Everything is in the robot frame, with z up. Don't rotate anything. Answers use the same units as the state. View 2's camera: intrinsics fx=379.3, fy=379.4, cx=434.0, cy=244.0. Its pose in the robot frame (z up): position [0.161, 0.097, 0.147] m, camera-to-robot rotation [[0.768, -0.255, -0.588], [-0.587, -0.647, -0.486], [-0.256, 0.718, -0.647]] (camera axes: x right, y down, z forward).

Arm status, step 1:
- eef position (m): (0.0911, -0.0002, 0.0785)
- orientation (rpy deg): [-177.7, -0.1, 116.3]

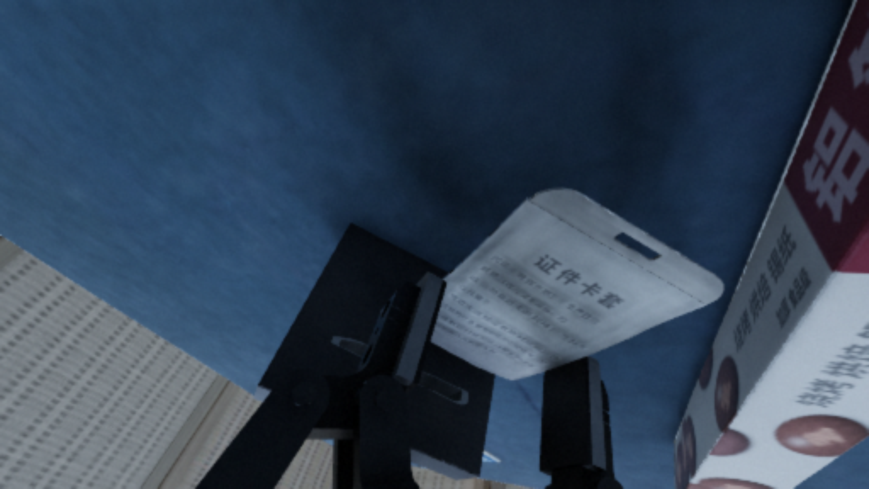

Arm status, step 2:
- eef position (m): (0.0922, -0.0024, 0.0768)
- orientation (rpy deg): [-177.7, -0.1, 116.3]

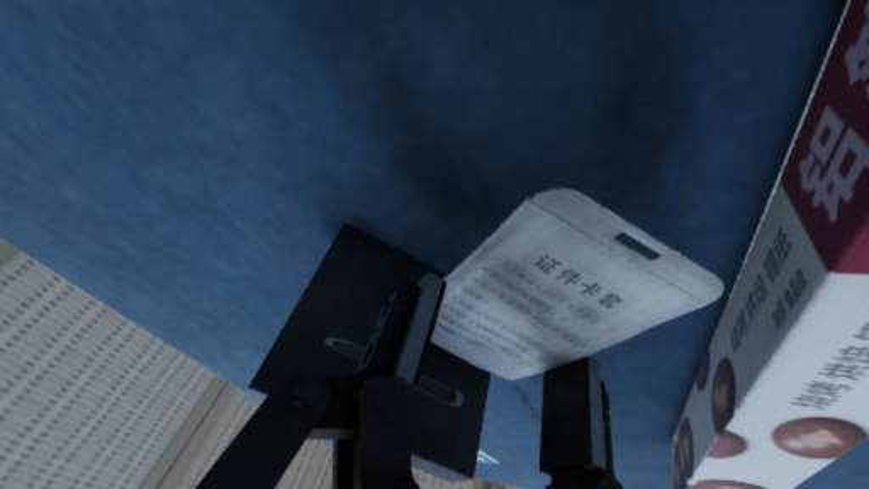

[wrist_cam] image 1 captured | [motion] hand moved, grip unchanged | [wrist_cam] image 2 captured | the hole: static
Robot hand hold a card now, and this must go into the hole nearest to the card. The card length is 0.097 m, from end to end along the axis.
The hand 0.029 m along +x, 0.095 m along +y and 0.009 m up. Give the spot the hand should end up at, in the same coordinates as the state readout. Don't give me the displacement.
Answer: (0.1212, 0.0926, 0.0858)
